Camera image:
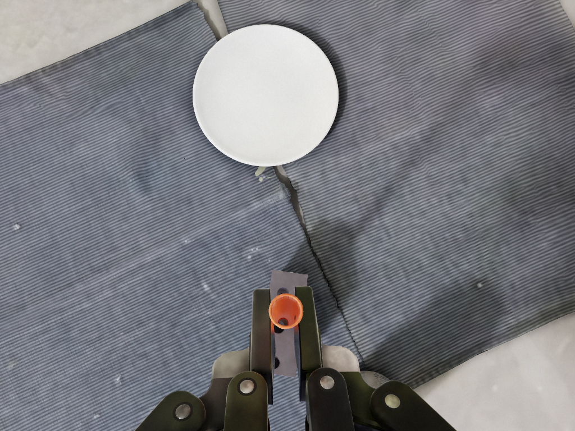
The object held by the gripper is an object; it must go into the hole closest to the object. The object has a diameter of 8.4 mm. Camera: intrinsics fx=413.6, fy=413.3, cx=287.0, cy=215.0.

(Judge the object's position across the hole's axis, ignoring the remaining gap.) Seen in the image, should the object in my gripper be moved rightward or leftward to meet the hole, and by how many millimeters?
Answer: Leftward, 4 mm
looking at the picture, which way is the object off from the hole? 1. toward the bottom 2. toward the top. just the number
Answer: 2
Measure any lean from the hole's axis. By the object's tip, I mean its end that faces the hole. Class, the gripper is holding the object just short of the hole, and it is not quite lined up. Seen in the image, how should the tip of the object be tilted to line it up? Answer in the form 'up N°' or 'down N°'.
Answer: down 6°
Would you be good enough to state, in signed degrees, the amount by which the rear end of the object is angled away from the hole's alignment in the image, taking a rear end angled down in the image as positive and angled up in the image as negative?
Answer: +6°
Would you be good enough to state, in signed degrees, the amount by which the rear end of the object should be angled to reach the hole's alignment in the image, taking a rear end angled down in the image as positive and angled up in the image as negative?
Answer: -6°
